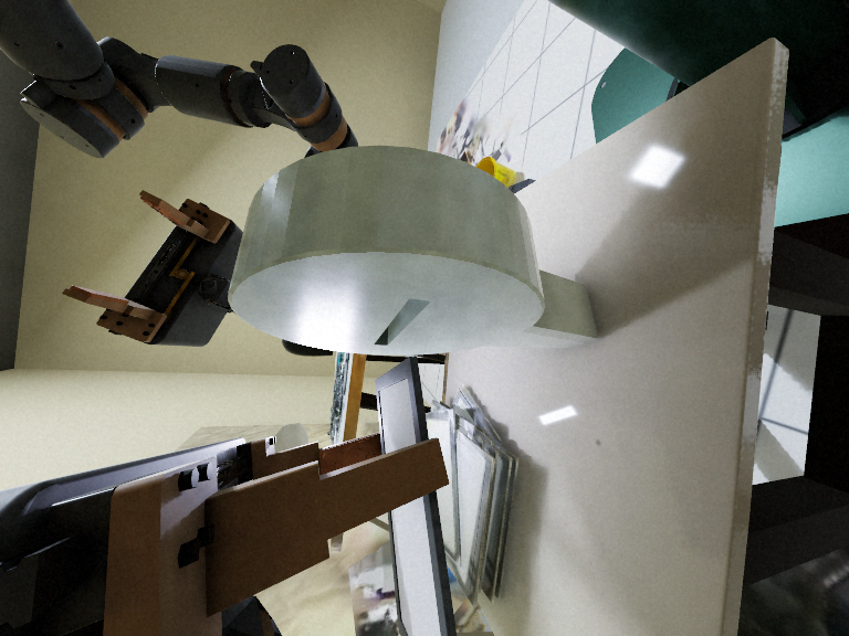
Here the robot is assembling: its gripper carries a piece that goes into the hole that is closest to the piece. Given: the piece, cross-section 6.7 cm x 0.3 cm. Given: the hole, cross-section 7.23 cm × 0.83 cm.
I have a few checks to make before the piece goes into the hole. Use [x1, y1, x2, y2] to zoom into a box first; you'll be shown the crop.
[130, 106, 660, 636]
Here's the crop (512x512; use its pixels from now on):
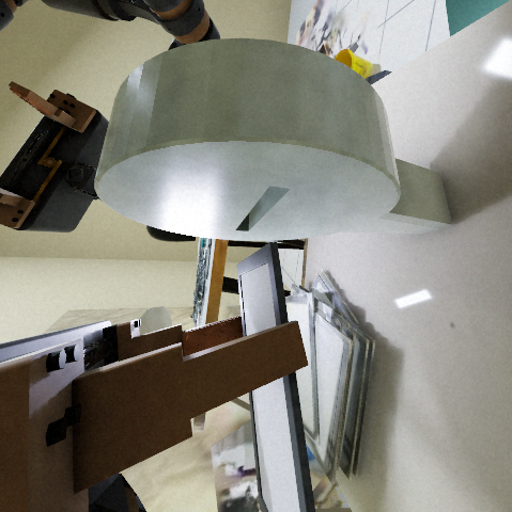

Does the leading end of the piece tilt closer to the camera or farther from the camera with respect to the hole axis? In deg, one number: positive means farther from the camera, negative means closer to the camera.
-1

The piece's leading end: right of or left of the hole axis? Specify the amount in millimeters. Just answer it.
Left, 1 mm

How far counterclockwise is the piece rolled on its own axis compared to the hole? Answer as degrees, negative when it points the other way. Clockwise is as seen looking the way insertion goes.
-1
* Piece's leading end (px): [252, 255]
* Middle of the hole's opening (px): [256, 214]
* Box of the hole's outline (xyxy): [235, 185, 290, 231]
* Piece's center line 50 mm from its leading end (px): [265, 369]
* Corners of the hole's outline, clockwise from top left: [269, 185], [290, 188], [248, 231], [235, 230]
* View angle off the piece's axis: 83 deg
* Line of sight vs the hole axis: 73 deg
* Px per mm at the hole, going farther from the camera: 0.6
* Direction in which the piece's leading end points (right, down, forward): [-0.15, -0.94, 0.29]
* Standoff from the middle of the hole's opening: 19 mm
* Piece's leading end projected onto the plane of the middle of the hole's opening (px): [253, 217]
